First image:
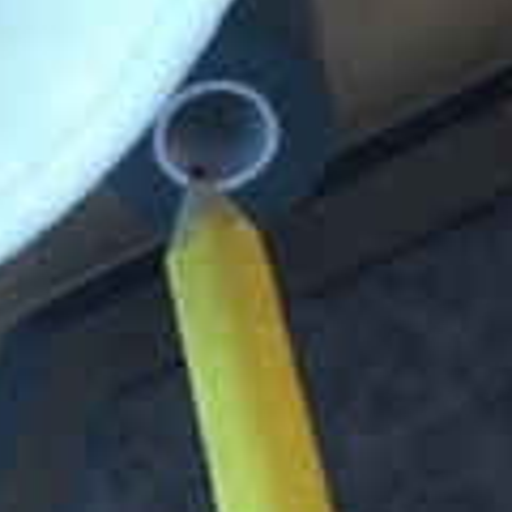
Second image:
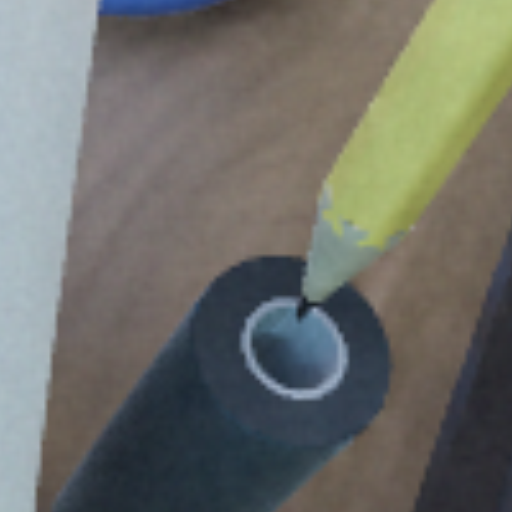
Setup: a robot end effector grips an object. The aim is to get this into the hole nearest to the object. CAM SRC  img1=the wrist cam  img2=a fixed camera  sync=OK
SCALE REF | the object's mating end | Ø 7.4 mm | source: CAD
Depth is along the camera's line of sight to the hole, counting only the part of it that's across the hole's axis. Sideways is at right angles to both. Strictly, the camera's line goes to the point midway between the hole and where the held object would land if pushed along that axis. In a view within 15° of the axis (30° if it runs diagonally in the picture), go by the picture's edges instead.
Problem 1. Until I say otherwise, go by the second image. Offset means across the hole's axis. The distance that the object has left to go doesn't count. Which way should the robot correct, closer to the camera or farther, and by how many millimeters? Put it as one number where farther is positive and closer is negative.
+1.8 mm
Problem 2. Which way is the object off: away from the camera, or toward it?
toward
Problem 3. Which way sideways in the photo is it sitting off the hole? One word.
left
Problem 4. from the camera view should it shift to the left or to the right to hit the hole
to the right
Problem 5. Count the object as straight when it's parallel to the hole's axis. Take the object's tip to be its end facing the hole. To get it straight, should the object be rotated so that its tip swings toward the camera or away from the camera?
Away from the camera
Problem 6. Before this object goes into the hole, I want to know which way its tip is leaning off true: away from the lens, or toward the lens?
Toward the lens
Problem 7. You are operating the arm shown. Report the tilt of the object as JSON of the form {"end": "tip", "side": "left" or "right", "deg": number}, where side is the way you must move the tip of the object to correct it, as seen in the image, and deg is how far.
{"end": "tip", "side": "left", "deg": 6}
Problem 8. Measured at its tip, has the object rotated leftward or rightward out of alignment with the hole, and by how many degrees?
Rightward, 6°
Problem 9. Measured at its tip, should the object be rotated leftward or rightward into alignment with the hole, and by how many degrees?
Leftward, 6°
